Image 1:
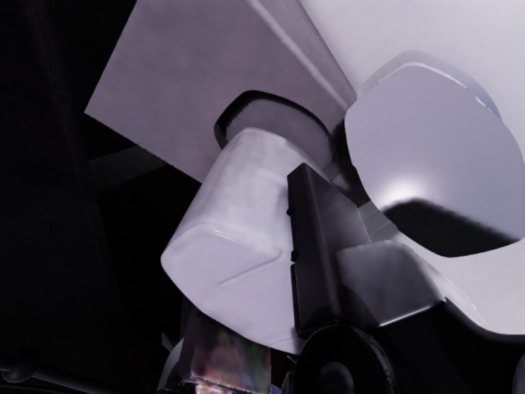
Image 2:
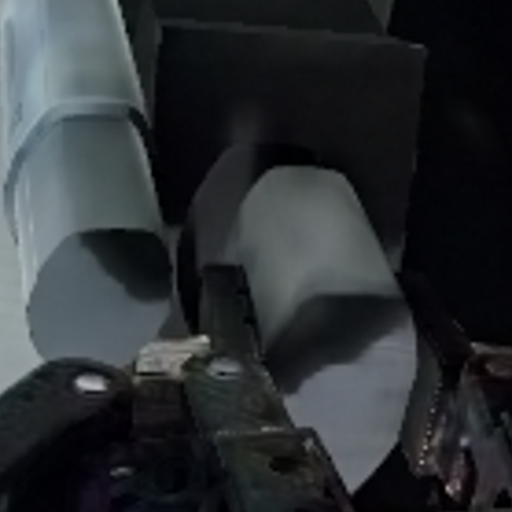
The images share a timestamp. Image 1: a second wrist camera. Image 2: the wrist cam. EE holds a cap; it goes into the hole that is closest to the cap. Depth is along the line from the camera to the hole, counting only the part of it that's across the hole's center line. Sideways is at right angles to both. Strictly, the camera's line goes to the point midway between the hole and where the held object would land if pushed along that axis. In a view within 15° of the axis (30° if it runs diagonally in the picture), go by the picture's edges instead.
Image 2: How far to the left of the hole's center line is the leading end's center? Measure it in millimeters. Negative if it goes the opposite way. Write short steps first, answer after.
Leading end at (288, 269), hole at (259, 259)
Gap along the axis ≈ 13.1 mm
Pushed straight in, it lands at (279, 250)
Its miss has a component of 21.5 px to the right
Scale that way ≈ 4.57 px/mm
Offset = 21.5 / 4.57 = 4.7 mm
Final answer: -4.7
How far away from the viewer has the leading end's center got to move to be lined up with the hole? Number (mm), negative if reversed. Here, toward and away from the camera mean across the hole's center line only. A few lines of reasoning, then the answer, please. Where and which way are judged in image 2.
Image 2: leading end at (288, 269), hole at (259, 259)
Image 1: leading end at (280, 185), hole at (281, 153)
Let g be the gap along the axis, d the offset away from image 2's camera, and s the offset to the right in image 2
s ≈ 4.7 mm
In image 2 it looks 4.2 mm out along the axis: 0.34 g + 0.94 d - 0.03 s = 4.2
In image 1 it looks 10.9 mm out along the axis: 0.56 g - 0.35 d + 0.76 s = 10.9
Solving: g = 13.0 mm, d = -0.1 mm
Final answer: 0.1
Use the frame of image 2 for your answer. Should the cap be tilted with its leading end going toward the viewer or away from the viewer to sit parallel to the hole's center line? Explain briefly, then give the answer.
If it were straight, the cap would be seen about 21° from end-on
It's seen about 32° from end-on
Its rear end leans 32 - 21 = 11° away from the viewer, so its leading end points toward the viewer
Final answer: away
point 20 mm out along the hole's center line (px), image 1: (286, 188)
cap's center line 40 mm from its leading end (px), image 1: (266, 282)
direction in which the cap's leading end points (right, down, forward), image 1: [0.14, -0.58, 0.80]
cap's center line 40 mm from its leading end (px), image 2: (323, 389)
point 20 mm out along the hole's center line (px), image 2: (272, 290)
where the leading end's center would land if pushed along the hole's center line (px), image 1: (277, 163)
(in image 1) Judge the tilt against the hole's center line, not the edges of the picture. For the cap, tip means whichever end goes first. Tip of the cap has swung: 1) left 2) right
2
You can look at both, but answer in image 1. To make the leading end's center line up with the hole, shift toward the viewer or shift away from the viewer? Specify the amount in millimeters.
toward, 4.3 mm
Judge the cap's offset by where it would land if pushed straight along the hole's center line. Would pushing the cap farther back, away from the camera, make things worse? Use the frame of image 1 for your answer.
Yes
